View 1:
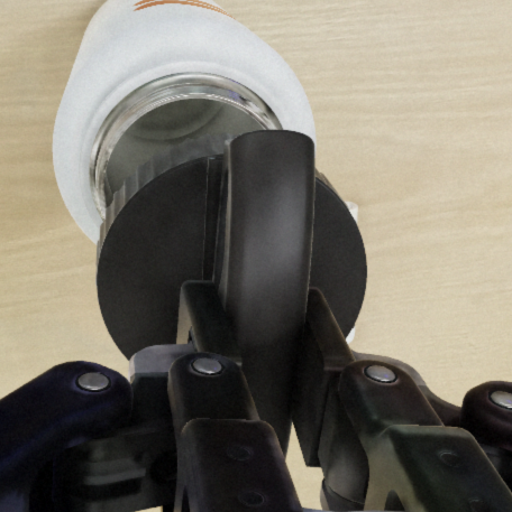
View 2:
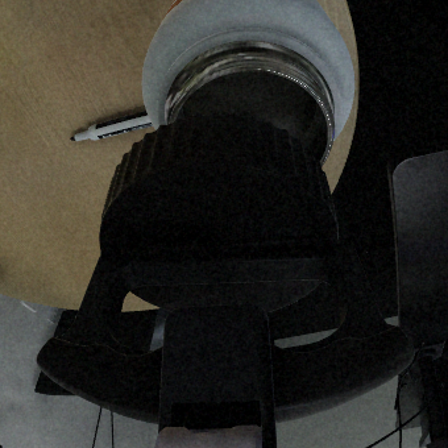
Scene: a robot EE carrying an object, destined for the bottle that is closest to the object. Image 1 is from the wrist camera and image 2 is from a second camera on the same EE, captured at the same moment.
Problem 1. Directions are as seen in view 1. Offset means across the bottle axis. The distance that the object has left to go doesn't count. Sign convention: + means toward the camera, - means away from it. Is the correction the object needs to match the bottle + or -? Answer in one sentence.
The correction is +.
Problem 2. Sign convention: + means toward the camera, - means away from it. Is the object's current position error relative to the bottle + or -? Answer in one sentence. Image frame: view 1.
The error is -.
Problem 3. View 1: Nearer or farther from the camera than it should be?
farther
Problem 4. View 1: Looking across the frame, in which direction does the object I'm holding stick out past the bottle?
To the right.
